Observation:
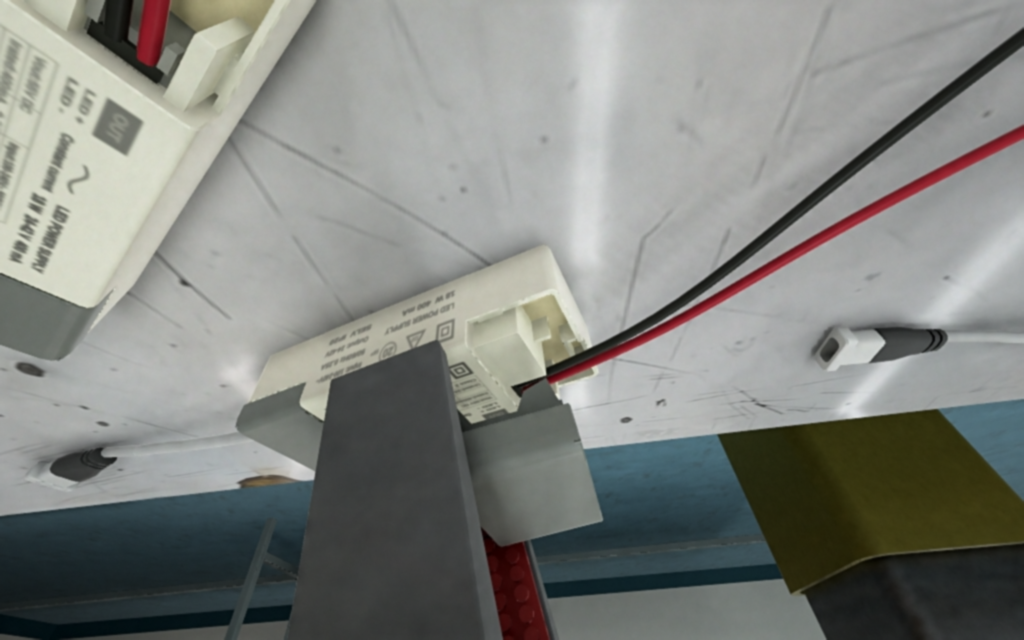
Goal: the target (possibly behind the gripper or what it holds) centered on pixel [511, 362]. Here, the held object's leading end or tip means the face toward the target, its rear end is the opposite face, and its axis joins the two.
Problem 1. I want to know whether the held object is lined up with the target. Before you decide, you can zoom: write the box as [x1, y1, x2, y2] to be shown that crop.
[380, 300, 630, 550]
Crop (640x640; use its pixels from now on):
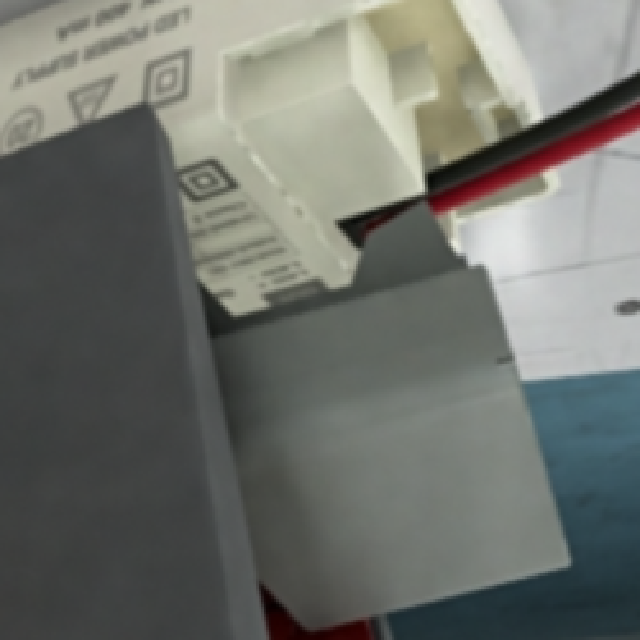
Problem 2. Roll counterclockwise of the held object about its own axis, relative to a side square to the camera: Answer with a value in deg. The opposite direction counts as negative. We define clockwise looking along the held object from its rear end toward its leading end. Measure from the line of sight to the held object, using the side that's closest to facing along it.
9.0
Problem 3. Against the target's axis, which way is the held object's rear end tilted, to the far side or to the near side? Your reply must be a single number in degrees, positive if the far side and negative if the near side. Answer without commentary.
-1.7
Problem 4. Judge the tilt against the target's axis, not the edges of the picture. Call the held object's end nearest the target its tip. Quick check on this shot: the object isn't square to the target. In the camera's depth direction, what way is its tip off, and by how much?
Away from the camera, 1.7°
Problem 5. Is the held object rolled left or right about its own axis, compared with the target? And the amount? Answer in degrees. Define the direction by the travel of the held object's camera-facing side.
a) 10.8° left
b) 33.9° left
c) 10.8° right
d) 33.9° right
c
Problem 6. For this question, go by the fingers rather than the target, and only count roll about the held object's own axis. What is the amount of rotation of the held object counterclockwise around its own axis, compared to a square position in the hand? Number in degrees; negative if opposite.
0.3
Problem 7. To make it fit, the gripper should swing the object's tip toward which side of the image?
Right
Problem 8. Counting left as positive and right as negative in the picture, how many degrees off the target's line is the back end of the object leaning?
-5.3°
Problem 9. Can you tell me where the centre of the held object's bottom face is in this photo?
(347, 340)
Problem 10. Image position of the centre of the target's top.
(336, 159)
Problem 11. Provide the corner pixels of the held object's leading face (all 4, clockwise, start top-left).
(159, 267), (425, 192), (492, 397), (287, 452)
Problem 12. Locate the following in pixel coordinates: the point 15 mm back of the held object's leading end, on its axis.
(376, 507)
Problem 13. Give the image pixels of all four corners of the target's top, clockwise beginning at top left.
(234, 123), (352, 81), (429, 192), (323, 226)
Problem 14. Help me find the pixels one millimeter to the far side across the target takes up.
6.1
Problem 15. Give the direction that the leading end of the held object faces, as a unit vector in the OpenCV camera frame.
[-0.15, -0.68, 0.72]
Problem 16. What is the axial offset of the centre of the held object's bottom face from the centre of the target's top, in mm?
20 mm
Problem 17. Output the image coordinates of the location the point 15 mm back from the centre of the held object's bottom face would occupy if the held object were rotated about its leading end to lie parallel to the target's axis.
(358, 511)
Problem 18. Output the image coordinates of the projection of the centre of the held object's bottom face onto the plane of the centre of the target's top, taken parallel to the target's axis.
(334, 163)
